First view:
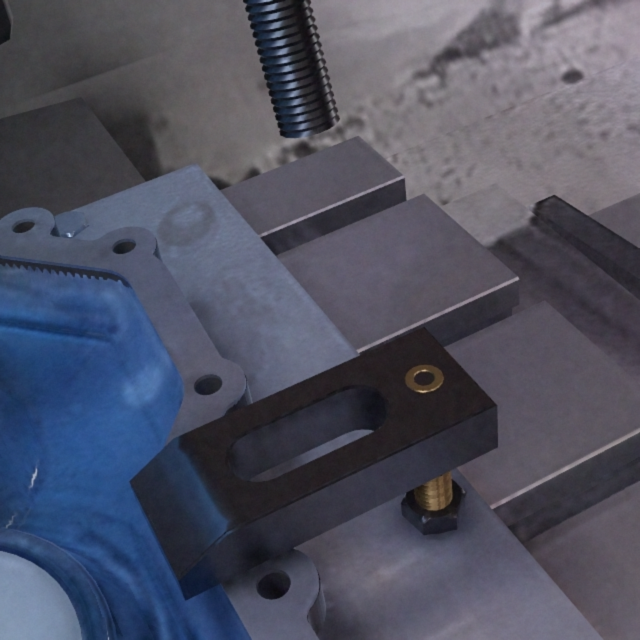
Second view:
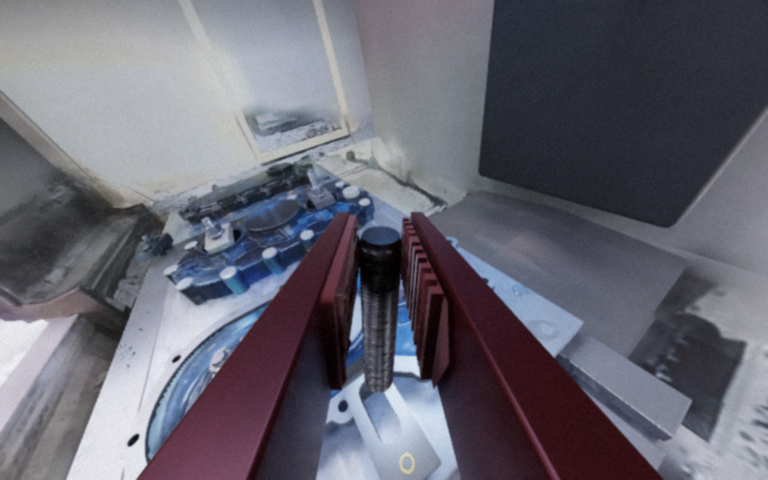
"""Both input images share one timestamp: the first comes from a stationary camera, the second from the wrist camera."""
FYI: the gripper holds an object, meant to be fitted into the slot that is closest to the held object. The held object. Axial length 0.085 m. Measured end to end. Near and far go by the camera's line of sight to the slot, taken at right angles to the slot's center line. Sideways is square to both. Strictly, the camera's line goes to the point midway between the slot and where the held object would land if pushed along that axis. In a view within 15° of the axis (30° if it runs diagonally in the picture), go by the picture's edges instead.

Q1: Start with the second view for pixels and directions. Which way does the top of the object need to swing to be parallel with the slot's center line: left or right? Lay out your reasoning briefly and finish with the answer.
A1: Lower end at (378, 377)
50 mm back along its center line: (379, 310)
If it were straight, that would be at (355, 325)
The difference has a component of 29.7 px right
At about 2.59 px/mm, that's 29.7 / 2.59 = 11.5 mm
Its top leans asin(11.5 / 50) = 13° that way, so its lower end points left
Answer: left
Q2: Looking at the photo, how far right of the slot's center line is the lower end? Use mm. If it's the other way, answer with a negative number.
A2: 8.7
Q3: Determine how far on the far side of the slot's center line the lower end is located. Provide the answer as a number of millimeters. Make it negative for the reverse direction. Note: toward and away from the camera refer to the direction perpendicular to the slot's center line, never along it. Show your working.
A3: The second view: lower end at (378, 377), slot at (378, 408)
The first view: lower end at (309, 125), slot at (310, 431)
Let g be the gap along the axis, d the offset away from the second view's camera, and s the offset to the right in the second view
s ≈ 8.7 mm
In the second view it looks 10.6 mm out along the axis: 0.31 g + 0.95 d - 0.06 s = 10.6
In the first view it looks 71.1 mm out along the axis: 0.68 g - 0.22 d + 0.7 s = 71.1
Solving: g = 89.9 mm, d = -17.6 mm
Answer: -17.6
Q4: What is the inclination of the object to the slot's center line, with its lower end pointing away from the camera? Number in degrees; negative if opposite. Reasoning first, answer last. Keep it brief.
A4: Lower end at (378, 377)
50 mm back along its center line: (379, 310)
If it were straight, that would be at (355, 325)
The difference has a component of 1.8 px away from the camera
At about 2.15 px/mm, that's 1.8 / 2.15 = 0.8 mm
Its top leans asin(0.8 / 50) = 1° that way, so its lower end points toward the camera
Answer: -1
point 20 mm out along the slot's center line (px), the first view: (300, 381)
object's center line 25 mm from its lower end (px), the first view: (282, 22)
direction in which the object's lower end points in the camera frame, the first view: [0.24, 0.84, 0.49]
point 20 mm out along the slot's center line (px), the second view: (374, 400)
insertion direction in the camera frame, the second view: [0.17, 0.77, 0.61]
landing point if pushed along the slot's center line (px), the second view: (399, 423)
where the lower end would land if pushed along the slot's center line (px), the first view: (350, 388)
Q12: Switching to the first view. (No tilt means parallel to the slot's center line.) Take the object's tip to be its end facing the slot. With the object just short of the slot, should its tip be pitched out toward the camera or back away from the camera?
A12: Back away from the camera
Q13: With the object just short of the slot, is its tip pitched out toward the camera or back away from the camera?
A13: Out toward the camera
